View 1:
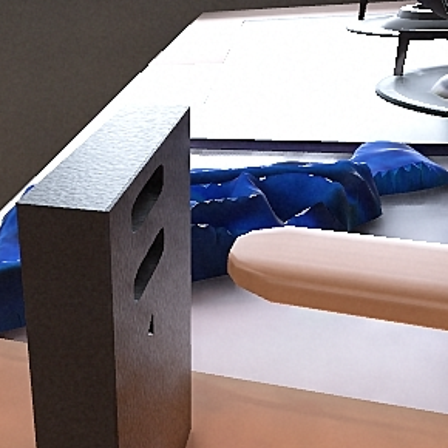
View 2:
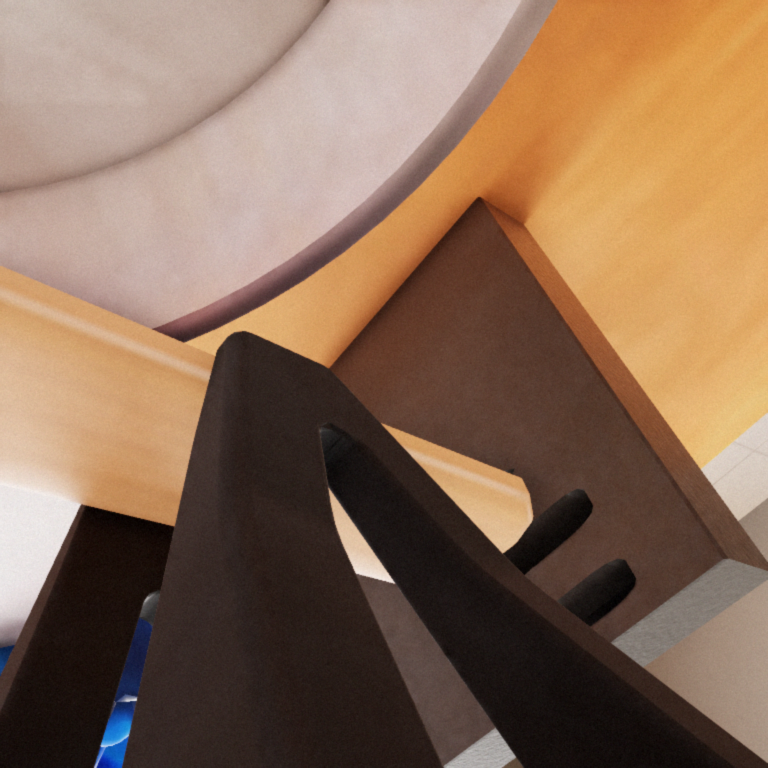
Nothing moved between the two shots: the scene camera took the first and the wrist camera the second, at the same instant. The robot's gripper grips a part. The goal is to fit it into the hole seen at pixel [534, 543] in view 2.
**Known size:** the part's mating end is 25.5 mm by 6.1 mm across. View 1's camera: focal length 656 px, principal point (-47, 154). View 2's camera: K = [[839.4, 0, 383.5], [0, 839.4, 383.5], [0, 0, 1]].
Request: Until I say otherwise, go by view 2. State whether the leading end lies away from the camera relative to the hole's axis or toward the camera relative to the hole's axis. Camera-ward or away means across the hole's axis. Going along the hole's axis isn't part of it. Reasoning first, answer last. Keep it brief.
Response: View 2: leading end at (495, 544), hole at (534, 543)
View 1: leading end at (232, 254), hole at (150, 263)
Let g be the gap along the axis, d the offset away from view 2's camera, and s the offset downward in view 2
s ≈ 1.8 mm
In view 2 it looks 5.8 mm out along the axis: 0.63 g + 0.78 d - 0.01 s = 5.8
In view 1 it looks 14.5 mm out along the axis: 0.98 g + 0.2 d + 0.07 s = 14.5
Solving: g = 15.7 mm, d = -5.3 mm
=> toward

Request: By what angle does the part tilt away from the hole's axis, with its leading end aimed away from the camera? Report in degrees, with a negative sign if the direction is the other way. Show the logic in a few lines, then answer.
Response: If it were straight, the part would be seen about 41° from end-on
It's seen about 38° from end-on
Its rear end leans 41 - 38 = 3° toward the camera, so its leading end points away from the camera
=> +3

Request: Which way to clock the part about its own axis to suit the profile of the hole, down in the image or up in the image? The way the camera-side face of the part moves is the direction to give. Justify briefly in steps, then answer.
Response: Across its leading end, its midline runs from (460, 571) to (532, 516)
Matched to the hole, that would run from (460, 572) to (532, 514)
So it's rolled about 2° down in the image
=> up

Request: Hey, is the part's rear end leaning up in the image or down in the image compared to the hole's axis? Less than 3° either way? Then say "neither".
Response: neither
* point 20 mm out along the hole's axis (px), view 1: (258, 276)
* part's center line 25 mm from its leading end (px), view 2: (388, 514)
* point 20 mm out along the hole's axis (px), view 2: (457, 522)
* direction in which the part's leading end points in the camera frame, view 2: [0.68, 0.30, 0.67]
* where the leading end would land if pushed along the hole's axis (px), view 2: (555, 559)
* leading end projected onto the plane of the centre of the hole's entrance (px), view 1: (147, 245)

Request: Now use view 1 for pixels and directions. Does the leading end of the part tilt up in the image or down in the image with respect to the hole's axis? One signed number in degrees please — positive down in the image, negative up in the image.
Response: 0

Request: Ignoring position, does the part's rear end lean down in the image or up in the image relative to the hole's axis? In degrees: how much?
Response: 0°

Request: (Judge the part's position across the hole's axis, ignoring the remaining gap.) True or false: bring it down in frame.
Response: True

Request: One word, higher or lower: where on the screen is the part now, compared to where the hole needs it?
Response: higher
